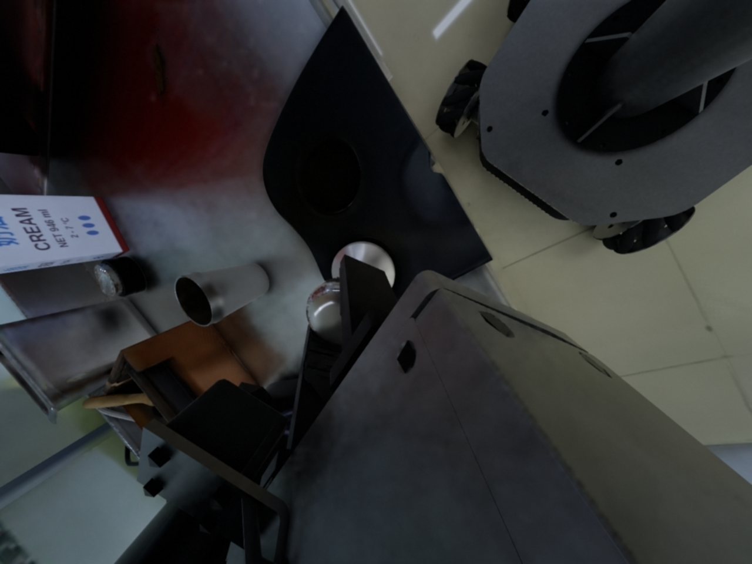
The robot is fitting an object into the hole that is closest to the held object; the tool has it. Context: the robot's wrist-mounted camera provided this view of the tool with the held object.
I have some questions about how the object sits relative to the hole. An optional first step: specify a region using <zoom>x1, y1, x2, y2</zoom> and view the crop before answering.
<zoom>260, 170, 450, 360</zoom>
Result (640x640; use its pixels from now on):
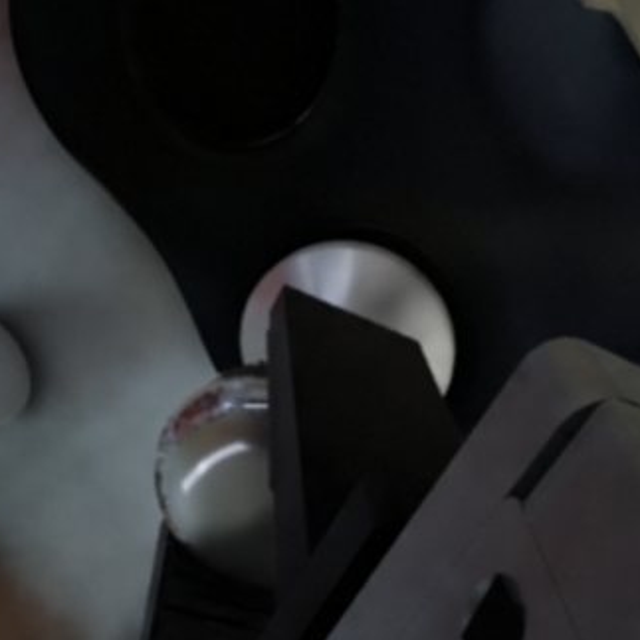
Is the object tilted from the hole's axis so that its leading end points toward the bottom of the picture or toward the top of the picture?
up
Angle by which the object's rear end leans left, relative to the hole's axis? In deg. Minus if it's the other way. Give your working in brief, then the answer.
Leading end at (348, 345)
50 mm back along its center line: (303, 422)
If it were straight, that would be at (251, 410)
The difference has a component of 49.6 px right
At about 4.13 px/mm, that's 49.6 / 4.13 = 12.0 mm
Its rear end leans asin(12.0 / 50) = 14° that way, so its leading end points left
Answer: -14
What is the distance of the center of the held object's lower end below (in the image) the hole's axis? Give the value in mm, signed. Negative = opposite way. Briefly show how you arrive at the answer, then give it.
Leading end at (348, 345), hole at (362, 337)
Gap along the axis ≈ 9.0 mm
Pushed straight in, it lands at (362, 336)
Its miss has a component of 1.4 px toward the top of the picture
Scale that way ≈ 3.35 px/mm
Offset = 1.4 / 3.35 = 0.4 mm
Answer: -0.4
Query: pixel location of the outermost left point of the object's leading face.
(246, 341)
